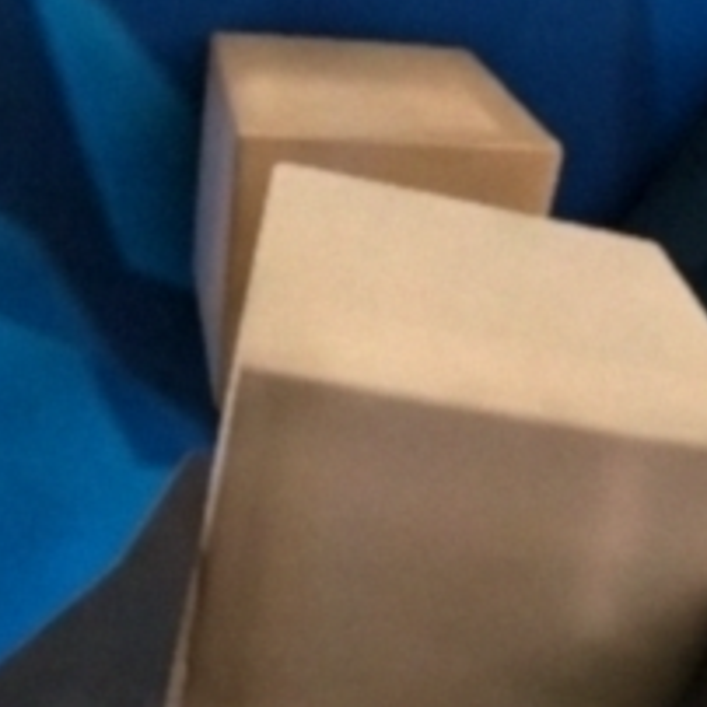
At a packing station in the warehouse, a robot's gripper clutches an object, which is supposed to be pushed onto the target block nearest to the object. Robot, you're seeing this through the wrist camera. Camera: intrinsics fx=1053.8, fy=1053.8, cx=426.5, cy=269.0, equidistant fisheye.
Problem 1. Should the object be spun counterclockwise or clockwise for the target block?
Counterclockwise
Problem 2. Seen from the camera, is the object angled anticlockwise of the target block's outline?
No
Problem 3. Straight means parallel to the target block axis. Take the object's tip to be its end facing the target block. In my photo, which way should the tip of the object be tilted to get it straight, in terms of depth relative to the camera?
Toward the camera
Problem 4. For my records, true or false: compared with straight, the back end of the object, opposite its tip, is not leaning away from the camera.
True
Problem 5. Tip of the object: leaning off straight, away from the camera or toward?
Away
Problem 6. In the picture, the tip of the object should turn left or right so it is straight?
left
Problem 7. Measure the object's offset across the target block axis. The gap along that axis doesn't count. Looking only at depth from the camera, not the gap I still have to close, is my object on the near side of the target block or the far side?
It's on the near side.
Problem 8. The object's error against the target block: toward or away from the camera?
Toward
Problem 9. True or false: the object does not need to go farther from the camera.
False
